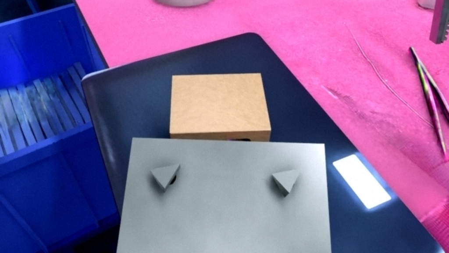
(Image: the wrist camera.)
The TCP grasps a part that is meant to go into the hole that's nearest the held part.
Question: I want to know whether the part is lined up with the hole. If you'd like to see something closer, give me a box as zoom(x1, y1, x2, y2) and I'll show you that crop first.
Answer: zoom(170, 80, 270, 180)
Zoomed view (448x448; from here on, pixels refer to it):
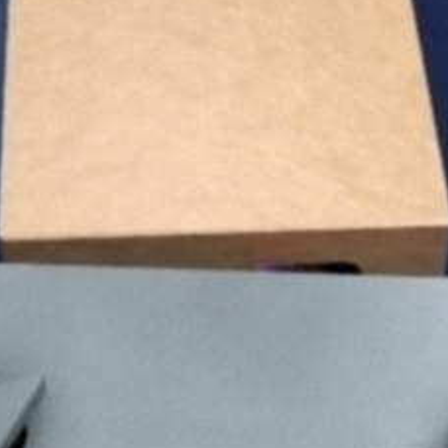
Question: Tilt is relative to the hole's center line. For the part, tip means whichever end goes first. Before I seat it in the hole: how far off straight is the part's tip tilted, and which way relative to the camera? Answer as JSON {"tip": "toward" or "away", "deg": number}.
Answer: {"tip": "away", "deg": 10}
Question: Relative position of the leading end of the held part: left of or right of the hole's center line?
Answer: Left
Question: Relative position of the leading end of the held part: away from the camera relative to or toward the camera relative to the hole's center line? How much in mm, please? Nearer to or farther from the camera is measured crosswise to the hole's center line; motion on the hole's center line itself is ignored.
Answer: Toward, 5.1 mm
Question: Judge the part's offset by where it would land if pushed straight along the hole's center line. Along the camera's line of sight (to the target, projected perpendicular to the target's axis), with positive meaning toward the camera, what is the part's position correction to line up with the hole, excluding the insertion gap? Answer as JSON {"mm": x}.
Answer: {"mm": -5.1}
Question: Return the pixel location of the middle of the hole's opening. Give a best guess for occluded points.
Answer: [318, 284]
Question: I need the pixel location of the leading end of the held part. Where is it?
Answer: [280, 267]
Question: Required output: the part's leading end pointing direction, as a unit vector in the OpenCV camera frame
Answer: [0.04, -0.63, 0.77]
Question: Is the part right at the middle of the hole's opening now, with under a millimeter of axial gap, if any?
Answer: Yes
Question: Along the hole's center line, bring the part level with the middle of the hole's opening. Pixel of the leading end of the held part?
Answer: [280, 264]
